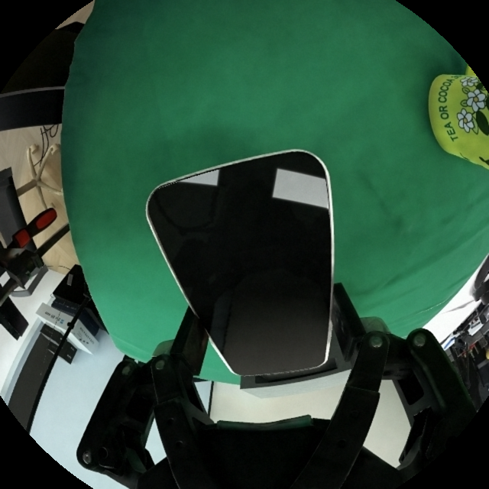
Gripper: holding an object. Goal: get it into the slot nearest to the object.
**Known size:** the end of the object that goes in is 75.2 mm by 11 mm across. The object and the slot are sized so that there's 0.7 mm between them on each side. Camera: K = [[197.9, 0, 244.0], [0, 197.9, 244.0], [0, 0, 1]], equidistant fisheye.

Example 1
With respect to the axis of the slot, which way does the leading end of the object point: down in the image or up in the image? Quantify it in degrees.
6° down
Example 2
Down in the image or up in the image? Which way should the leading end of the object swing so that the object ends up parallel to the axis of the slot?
up
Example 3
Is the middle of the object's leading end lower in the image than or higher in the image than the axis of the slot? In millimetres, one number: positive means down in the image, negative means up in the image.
1.0
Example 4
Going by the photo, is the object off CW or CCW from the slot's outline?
It's off 2° CCW.
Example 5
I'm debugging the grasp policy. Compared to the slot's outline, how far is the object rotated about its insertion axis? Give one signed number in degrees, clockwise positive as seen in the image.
-2°
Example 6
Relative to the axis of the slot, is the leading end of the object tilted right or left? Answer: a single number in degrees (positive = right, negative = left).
-11
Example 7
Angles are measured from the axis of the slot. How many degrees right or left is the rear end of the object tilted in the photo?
11° right.
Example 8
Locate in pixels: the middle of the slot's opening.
(295, 372)
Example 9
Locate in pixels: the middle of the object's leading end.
(279, 368)
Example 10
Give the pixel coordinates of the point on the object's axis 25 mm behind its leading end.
(276, 354)
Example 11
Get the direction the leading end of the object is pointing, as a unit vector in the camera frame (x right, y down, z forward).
[0.23, 0.86, 0.45]
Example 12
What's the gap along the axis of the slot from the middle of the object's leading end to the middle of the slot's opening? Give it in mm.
Unclear at this size: about 10 to 29 mm. A closer look would help.
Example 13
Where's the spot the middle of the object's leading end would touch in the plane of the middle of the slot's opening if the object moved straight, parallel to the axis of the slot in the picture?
(286, 375)
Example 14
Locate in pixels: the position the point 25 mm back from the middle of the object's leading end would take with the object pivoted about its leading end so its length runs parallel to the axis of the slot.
(269, 359)
